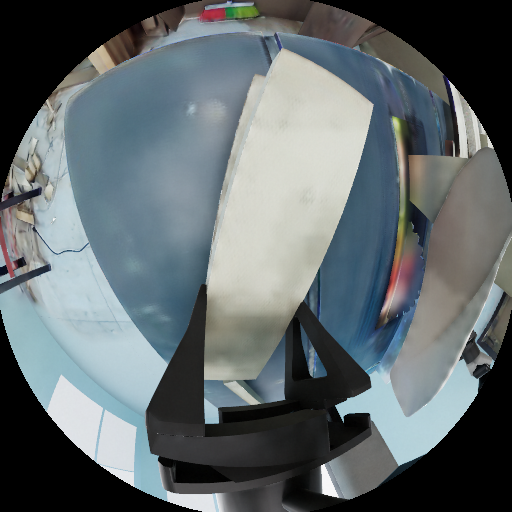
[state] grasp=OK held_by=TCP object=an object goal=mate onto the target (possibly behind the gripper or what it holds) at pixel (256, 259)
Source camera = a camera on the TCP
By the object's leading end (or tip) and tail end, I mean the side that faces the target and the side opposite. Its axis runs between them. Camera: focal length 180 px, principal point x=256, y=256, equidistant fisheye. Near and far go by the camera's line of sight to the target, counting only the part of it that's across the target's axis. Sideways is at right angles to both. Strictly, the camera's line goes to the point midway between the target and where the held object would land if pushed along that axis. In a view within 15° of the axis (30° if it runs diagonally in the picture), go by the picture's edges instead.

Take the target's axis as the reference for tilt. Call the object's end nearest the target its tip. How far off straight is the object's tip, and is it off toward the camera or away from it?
3°, toward the camera
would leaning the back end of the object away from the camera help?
no
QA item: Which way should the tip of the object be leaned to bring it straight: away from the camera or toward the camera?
The tip should be leaned 3° away from the camera.
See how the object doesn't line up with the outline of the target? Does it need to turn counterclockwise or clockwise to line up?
counterclockwise
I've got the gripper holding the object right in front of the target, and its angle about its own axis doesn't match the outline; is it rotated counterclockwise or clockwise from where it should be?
It's rotated 3° clockwise from where it should be.
